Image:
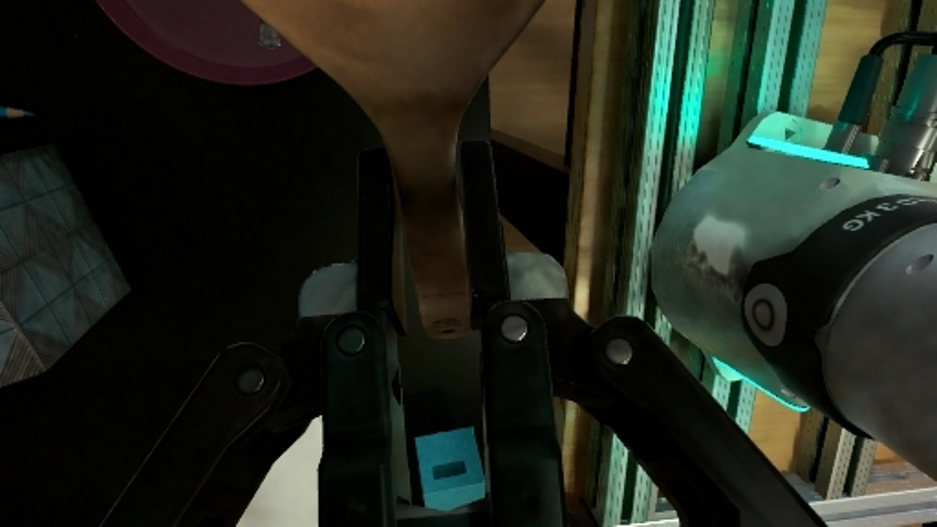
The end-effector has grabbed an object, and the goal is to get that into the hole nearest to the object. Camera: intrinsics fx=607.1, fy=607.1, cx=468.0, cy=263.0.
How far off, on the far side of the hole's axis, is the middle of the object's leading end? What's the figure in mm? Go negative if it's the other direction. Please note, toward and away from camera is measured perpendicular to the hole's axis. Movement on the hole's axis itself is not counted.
-1.6
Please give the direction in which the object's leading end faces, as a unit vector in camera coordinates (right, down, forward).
[0.00, 0.29, 0.96]
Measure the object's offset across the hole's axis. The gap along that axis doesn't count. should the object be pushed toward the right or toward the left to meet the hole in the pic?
toward the left
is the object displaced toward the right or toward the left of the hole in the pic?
toward the right
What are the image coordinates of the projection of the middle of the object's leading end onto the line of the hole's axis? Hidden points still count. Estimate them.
(436, 330)
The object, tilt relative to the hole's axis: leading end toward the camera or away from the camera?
Away
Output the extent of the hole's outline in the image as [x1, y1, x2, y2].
[431, 459, 466, 480]
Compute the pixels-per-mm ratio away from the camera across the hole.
1.3
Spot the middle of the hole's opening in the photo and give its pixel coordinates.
(449, 470)
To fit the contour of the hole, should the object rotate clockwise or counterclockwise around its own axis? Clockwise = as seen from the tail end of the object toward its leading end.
Counterclockwise
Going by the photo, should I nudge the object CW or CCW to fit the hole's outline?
Nudge it 7° CCW.
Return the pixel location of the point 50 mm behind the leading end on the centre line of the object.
(445, 310)
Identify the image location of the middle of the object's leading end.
(449, 331)
